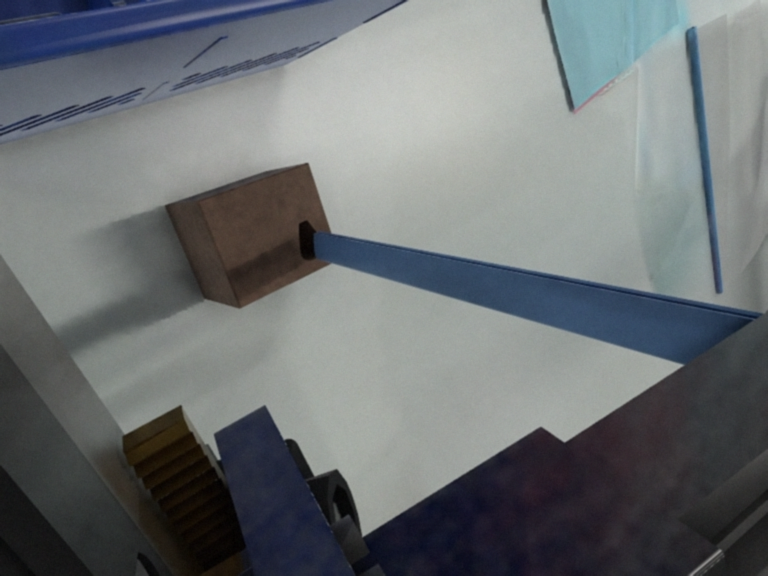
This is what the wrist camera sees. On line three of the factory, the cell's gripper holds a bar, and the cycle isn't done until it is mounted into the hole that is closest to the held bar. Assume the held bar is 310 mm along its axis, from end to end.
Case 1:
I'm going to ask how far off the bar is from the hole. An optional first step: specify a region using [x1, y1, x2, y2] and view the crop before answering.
[270, 160, 390, 280]
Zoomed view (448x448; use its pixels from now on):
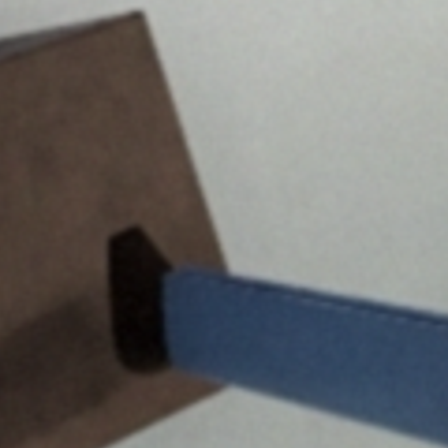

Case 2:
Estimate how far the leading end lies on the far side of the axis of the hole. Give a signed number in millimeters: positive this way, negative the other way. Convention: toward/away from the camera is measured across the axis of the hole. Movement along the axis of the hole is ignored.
-0.1

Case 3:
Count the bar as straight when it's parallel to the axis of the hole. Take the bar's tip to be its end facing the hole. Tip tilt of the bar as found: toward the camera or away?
As found, the tip is tilted 5° away from the camera.

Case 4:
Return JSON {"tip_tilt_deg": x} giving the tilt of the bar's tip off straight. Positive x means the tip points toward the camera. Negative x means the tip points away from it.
{"tip_tilt_deg": -5}

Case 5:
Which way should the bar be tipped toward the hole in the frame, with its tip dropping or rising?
dropping

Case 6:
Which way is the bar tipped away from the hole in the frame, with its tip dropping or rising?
rising
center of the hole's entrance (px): [147, 300]
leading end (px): [188, 320]
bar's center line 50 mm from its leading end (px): [420, 375]
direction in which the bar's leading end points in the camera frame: [-0.55, -0.17, 0.82]
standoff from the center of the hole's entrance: 9.7 mm
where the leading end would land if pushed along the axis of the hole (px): [146, 318]
